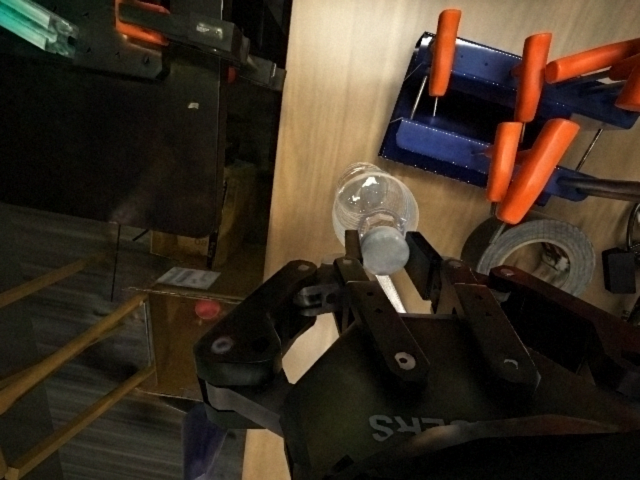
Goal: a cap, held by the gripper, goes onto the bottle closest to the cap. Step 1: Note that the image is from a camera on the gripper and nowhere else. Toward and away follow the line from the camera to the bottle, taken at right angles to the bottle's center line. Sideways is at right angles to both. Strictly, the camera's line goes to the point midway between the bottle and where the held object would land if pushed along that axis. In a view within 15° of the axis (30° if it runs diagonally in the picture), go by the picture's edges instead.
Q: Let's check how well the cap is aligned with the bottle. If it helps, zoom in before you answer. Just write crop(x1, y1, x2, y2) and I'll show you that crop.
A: crop(320, 200, 420, 300)
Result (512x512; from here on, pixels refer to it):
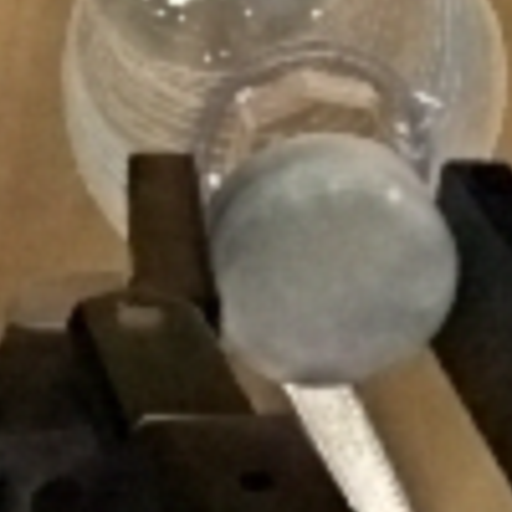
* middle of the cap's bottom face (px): (314, 240)
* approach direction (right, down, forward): [0.08, -0.33, 0.94]
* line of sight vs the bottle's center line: 19.3 deg
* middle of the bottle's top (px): (320, 174)
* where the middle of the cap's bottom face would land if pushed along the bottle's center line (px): (302, 203)
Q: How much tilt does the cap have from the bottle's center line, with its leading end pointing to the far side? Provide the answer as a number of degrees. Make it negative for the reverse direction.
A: -11.5
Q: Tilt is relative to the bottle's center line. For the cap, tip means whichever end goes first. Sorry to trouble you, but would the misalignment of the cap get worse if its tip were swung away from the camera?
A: No
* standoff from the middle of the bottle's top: 12.2 mm
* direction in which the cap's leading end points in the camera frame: [0.02, -0.50, 0.87]
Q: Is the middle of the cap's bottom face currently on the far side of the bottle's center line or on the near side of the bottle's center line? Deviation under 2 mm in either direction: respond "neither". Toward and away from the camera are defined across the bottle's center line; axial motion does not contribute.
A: far side
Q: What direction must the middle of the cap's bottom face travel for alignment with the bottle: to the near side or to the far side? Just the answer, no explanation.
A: near side
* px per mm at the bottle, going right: 8.7
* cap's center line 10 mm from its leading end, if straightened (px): (325, 273)
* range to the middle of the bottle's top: 17.9 cm
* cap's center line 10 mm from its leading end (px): (330, 289)
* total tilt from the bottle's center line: 11.5 deg
